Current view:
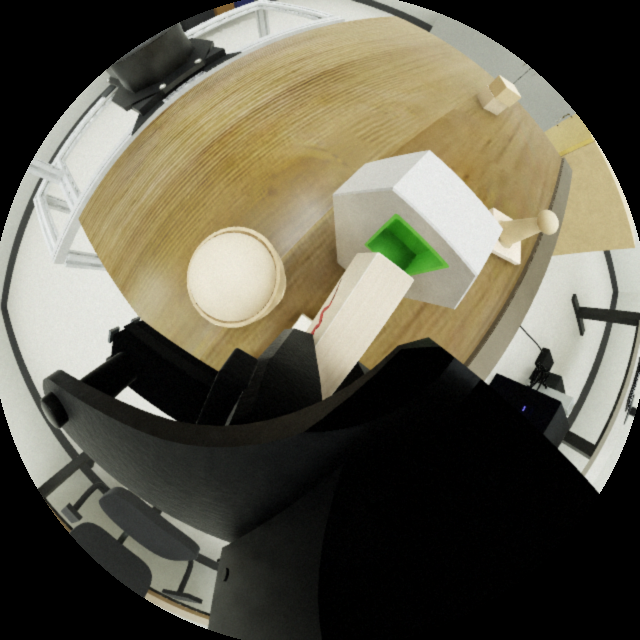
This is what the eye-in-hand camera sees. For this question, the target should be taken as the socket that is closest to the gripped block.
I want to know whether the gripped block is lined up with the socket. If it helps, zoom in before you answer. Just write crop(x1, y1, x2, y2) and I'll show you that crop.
crop(220, 180, 430, 390)
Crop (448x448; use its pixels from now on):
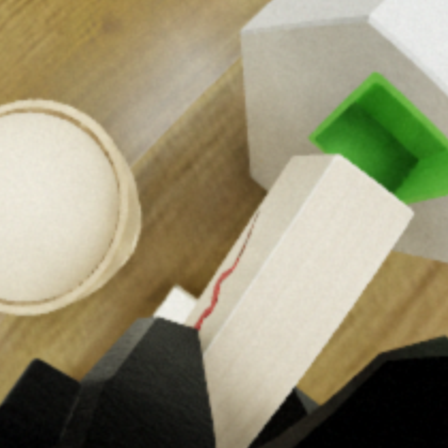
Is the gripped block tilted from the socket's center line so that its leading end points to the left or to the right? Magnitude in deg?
6° left
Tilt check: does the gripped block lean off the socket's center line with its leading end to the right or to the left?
left
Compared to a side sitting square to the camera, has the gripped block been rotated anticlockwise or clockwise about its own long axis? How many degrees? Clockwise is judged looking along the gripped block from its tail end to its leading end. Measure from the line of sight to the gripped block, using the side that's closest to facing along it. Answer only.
16° clockwise
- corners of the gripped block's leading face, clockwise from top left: (292, 154), (338, 152), (416, 212), (352, 196)
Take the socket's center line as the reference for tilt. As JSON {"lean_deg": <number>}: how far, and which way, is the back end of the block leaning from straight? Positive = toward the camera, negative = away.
{"lean_deg": -10}
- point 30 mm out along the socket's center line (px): (267, 294)
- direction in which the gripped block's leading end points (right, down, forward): [0.54, -0.82, -0.21]
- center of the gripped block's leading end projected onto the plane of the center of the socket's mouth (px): (365, 155)
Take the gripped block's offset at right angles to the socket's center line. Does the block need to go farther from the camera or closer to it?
Closer to the camera, by 5 mm.
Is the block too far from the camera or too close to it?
Too far from the camera, by 5 mm.
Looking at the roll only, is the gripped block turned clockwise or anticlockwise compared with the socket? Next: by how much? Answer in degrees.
7° clockwise
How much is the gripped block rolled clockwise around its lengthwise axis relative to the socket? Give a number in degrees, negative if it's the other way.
7
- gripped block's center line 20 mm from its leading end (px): (282, 274)
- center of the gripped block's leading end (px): (346, 178)
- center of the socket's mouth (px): (382, 155)
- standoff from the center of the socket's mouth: 0.6 cm
